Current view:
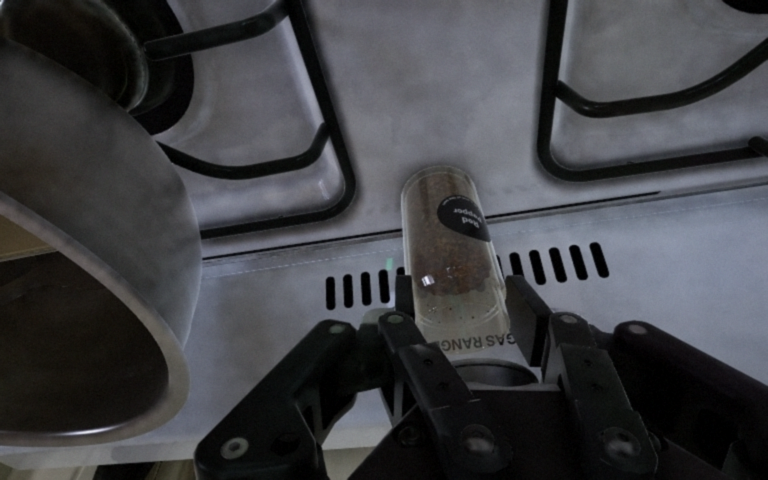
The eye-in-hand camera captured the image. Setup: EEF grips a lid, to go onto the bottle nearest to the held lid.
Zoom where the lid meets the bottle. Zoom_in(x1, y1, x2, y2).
zoom_in(360, 260, 580, 480)
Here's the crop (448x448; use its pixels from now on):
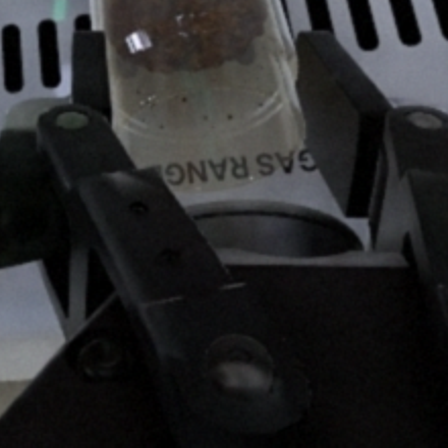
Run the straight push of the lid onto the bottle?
Yes. It's lined up and straight, so slide it straight on.
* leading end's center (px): [228, 264]
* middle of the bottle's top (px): [206, 143]
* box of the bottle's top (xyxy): [109, 84, 306, 193]
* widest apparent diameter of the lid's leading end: 266 px
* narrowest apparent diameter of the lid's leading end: 118 px
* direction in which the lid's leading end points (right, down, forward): [0.02, -0.69, 0.73]
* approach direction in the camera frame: [0.00, -0.68, 0.73]
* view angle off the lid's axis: 65°
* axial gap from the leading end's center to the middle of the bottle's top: 24.8 mm
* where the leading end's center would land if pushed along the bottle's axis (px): [206, 143]
